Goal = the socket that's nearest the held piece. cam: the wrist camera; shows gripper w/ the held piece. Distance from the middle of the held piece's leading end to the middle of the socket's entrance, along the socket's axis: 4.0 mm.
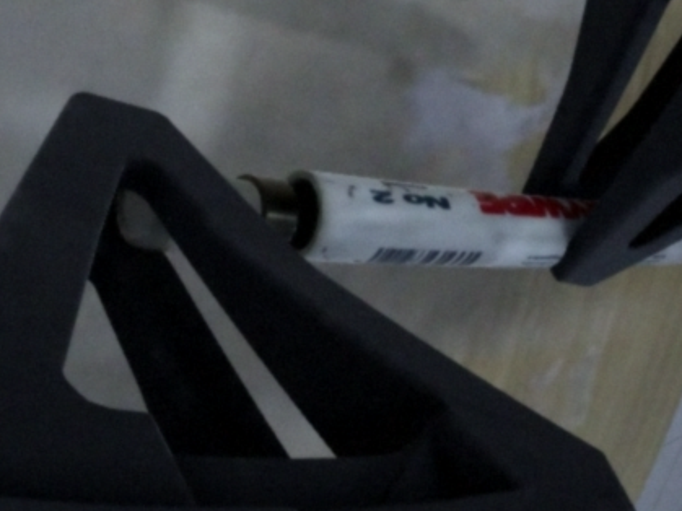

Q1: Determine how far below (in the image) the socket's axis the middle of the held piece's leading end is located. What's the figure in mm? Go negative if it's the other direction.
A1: 0.4

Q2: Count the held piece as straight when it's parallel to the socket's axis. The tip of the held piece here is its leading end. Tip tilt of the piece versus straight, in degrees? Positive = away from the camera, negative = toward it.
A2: +7°

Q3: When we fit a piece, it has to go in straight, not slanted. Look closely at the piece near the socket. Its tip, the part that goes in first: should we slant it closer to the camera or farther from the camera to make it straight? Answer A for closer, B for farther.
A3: A

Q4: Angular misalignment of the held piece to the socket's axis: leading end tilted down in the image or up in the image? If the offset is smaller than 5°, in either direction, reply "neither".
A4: neither

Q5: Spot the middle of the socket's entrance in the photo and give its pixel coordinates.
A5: (296, 214)

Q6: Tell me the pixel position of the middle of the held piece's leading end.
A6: (275, 214)

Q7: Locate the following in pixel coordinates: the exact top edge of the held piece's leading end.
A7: (279, 177)

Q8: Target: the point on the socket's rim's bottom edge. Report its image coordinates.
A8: (292, 252)

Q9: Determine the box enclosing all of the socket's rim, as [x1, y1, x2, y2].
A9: [276, 177, 317, 251]

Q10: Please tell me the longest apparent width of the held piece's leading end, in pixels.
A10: 74 px

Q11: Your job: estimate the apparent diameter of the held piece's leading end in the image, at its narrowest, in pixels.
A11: 46 px

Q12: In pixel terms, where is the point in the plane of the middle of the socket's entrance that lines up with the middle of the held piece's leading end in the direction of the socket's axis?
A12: (297, 216)
